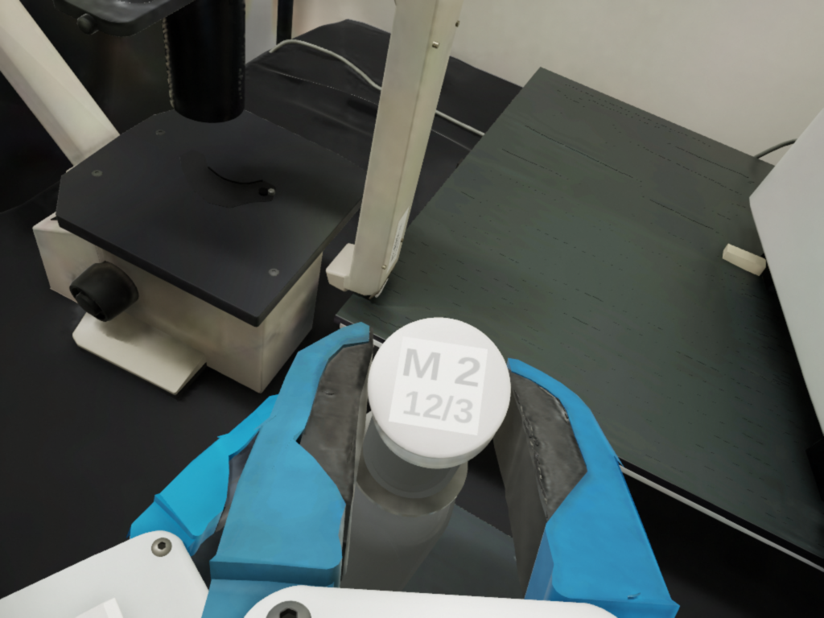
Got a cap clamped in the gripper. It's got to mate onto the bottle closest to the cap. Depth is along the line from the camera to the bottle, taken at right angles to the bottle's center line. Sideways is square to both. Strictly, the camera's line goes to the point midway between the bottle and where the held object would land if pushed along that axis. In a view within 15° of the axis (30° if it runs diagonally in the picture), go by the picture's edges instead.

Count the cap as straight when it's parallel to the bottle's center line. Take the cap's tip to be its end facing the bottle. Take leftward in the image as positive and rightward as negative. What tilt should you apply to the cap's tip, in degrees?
2.8°
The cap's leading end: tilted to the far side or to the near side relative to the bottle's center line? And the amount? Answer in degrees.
25.6° to the far side
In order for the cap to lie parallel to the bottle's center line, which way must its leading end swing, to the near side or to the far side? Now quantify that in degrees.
25.6° to the near side
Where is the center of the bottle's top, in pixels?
(426, 418)
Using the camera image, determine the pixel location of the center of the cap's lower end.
(436, 401)
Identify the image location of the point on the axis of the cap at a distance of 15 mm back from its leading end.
(437, 392)
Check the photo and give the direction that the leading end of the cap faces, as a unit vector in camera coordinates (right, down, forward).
[0.01, 0.32, 0.95]
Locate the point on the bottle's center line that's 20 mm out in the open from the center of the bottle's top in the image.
(441, 385)
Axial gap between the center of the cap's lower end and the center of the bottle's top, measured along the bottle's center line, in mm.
11.2 mm
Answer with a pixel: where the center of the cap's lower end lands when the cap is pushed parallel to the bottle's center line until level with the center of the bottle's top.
(427, 418)
